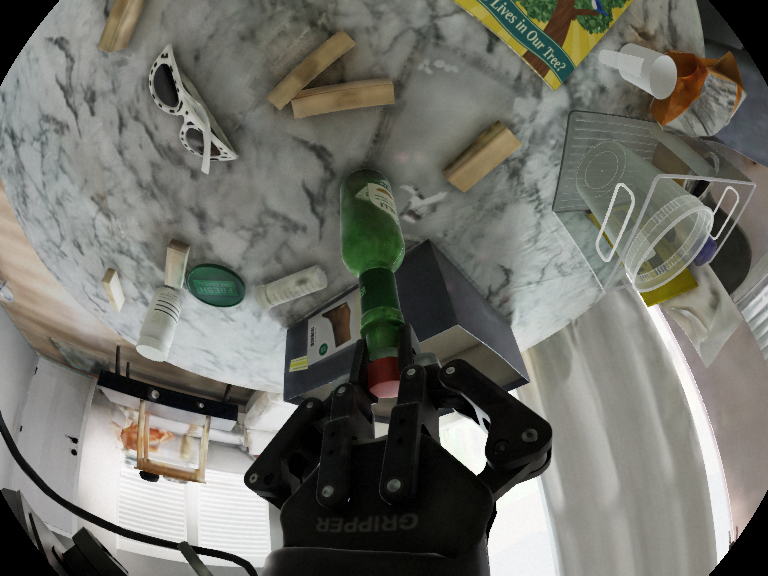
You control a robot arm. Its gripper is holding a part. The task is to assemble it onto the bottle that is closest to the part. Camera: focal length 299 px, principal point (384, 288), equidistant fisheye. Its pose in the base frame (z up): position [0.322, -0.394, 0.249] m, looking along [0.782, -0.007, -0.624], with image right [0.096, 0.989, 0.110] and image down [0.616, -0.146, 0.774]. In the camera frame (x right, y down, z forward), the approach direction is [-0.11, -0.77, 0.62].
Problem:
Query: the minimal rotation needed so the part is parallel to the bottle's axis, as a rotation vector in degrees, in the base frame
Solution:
[-1, 5, 0]
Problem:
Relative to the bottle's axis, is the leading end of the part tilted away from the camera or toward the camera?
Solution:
Away
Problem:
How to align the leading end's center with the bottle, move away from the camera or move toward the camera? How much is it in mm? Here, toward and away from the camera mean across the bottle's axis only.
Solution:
Toward, 0.7 mm
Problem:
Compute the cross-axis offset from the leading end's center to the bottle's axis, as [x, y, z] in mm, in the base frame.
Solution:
[-0.7, -0.3, 0.0]
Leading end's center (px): (388, 366)
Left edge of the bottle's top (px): (368, 357)
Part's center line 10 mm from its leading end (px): (390, 382)
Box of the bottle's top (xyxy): [368, 346, 404, 362]
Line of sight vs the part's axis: 62°
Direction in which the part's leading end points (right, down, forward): [-0.09, -0.72, 0.69]
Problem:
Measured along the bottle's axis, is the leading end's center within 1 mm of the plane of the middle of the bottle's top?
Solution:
No
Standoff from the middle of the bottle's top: 7.0 mm
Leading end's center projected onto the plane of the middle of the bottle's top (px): (387, 355)
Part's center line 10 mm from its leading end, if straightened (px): (390, 383)
